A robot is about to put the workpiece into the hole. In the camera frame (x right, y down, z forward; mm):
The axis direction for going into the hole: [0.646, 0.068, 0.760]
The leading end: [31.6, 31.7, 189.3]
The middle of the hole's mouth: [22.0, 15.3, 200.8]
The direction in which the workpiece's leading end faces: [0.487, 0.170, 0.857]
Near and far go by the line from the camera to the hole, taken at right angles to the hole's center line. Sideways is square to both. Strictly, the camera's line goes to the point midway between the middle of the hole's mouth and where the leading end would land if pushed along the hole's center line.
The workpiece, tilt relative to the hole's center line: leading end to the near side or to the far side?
far side
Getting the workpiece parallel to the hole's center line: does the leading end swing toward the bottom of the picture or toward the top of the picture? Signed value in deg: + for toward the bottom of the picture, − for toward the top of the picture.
-4.7
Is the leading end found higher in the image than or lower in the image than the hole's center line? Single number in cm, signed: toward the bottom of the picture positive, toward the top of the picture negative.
1.8
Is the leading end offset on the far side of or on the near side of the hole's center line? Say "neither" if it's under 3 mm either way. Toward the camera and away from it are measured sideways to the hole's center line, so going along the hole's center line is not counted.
near side
